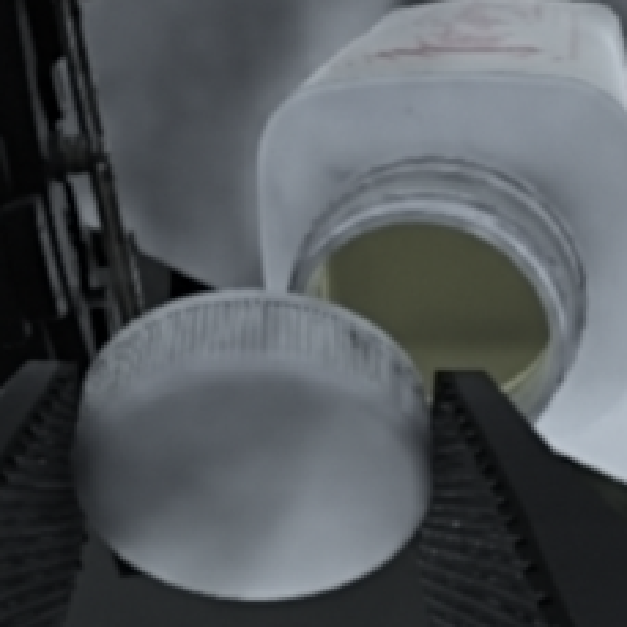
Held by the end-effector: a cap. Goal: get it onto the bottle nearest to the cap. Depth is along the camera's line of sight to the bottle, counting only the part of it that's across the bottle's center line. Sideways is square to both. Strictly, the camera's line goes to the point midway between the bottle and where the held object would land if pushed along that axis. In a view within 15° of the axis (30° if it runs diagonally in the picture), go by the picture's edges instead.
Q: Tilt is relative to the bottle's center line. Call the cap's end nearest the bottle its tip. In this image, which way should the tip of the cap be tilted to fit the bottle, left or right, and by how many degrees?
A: Right, 20 degrees
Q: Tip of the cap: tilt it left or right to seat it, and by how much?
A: Right by 20°
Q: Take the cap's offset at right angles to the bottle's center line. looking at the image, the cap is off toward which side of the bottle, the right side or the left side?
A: the left side
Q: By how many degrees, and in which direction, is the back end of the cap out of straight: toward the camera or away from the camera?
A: 8°, away from the camera
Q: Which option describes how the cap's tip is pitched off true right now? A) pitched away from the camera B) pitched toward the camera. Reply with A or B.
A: B
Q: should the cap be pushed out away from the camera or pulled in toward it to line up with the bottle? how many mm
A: pulled in toward the camera, 10 mm
